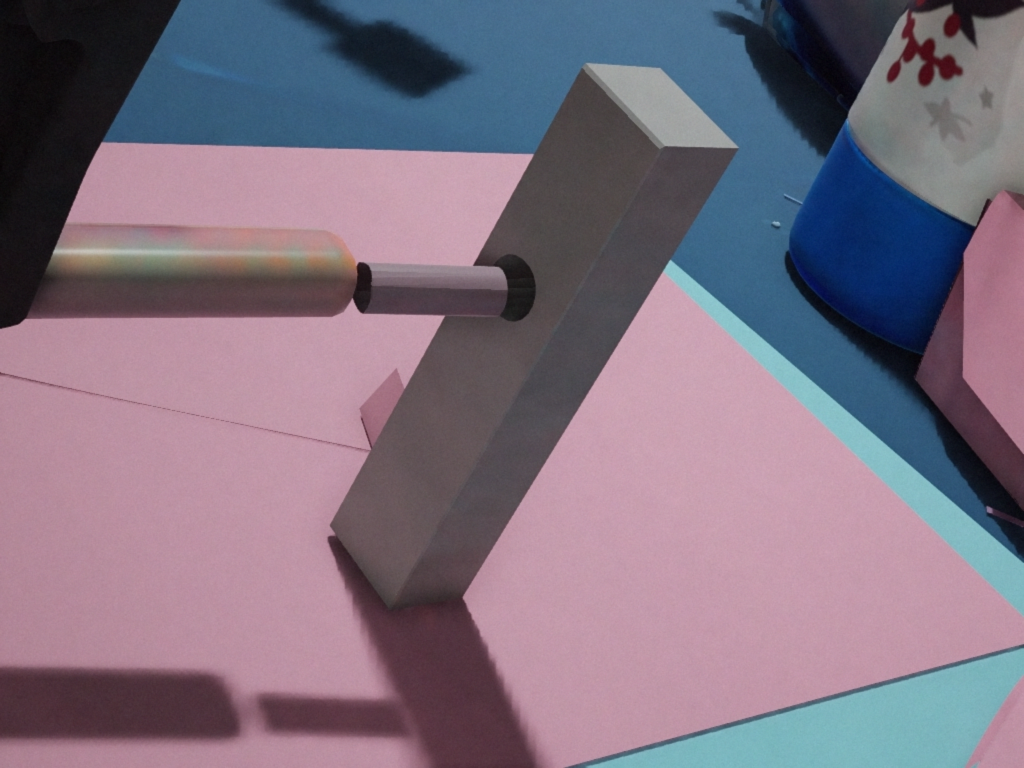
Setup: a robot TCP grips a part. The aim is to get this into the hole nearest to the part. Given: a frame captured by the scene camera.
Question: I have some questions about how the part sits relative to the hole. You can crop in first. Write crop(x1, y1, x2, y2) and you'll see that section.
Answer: crop(340, 110, 630, 400)
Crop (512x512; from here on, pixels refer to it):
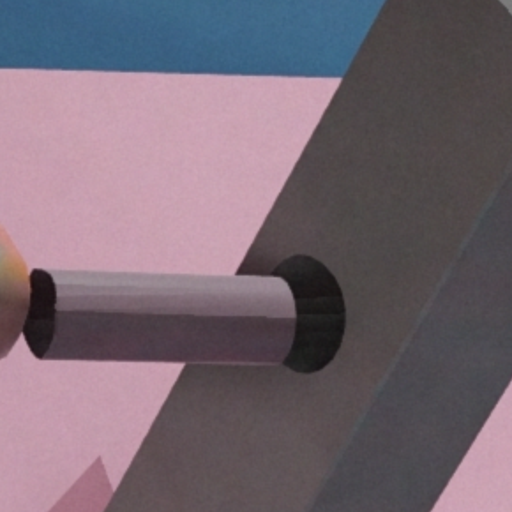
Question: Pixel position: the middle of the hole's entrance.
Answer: (302, 314)
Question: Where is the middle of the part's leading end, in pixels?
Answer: (276, 321)
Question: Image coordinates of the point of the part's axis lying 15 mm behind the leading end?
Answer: (142, 320)
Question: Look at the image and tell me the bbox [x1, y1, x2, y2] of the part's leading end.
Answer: [254, 277, 298, 364]
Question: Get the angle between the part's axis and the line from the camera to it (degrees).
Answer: 60.2
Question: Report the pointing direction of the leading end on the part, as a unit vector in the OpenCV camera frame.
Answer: [0.86, -0.02, 0.50]
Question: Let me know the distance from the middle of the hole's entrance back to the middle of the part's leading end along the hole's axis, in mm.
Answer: 4
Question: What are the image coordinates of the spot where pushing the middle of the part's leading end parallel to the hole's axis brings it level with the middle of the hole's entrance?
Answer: (305, 319)
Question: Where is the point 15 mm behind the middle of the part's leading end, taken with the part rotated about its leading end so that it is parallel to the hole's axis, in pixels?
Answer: (164, 325)
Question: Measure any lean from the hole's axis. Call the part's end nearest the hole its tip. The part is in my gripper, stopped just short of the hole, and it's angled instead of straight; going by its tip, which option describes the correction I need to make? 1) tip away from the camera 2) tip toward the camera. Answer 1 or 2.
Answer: 1
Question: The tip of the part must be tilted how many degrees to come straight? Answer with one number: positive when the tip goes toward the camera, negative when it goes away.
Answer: -14.0°
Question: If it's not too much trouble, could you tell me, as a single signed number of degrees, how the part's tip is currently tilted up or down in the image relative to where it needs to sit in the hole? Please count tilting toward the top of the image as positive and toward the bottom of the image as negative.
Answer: -2.5°
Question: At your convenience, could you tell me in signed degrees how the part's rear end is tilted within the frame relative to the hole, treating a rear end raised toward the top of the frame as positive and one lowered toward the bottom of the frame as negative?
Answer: +2.5°
